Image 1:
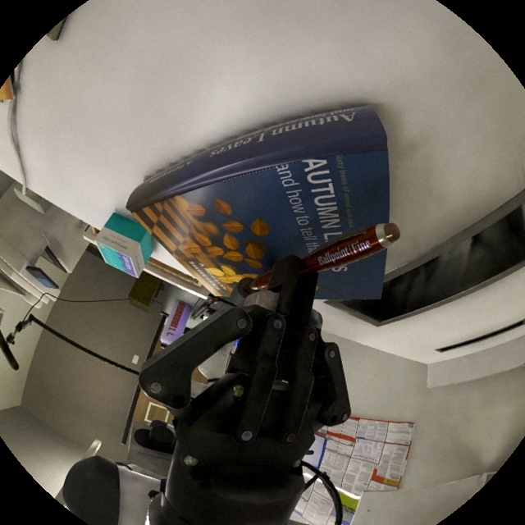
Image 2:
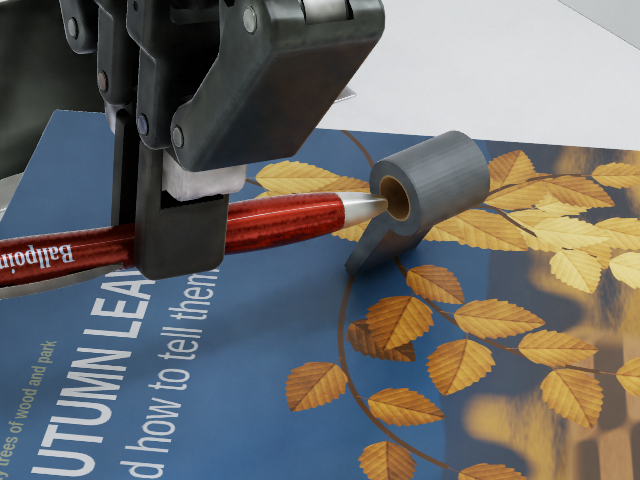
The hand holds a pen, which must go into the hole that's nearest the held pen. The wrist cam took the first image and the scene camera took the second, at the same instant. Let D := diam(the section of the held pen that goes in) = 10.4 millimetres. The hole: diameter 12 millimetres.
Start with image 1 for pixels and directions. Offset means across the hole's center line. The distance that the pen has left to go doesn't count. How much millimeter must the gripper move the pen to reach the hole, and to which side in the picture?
2 mm to the left
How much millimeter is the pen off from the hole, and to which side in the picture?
2 mm to the right
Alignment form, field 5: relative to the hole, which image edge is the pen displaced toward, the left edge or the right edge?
Right edge
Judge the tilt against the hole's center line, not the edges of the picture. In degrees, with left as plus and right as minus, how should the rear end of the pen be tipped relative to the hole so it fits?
+6.8°
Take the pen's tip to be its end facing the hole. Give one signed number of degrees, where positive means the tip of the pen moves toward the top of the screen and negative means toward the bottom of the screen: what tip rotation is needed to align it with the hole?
-10.0
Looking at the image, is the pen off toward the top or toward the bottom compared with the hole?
It's off toward the top of the image.
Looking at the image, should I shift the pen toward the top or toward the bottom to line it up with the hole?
Shift it toward the bottom of the image.
